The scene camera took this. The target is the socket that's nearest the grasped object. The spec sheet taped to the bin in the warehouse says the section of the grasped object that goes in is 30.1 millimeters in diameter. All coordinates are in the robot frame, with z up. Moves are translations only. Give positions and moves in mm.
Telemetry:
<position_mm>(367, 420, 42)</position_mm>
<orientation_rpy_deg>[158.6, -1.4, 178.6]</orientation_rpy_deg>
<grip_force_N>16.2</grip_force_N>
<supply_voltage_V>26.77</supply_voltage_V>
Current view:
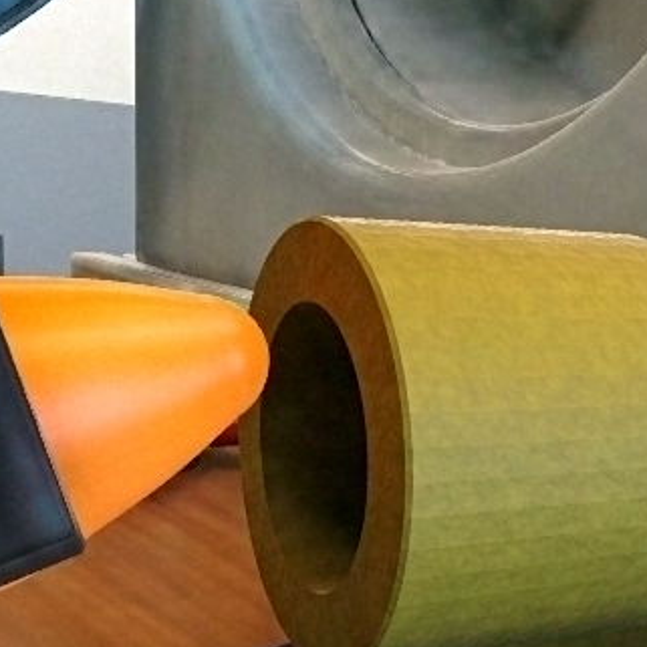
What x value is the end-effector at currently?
367 mm
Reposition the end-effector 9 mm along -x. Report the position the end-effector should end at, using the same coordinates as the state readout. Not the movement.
(358, 420, 42)
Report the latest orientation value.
[158.6, -1.4, 178.6]
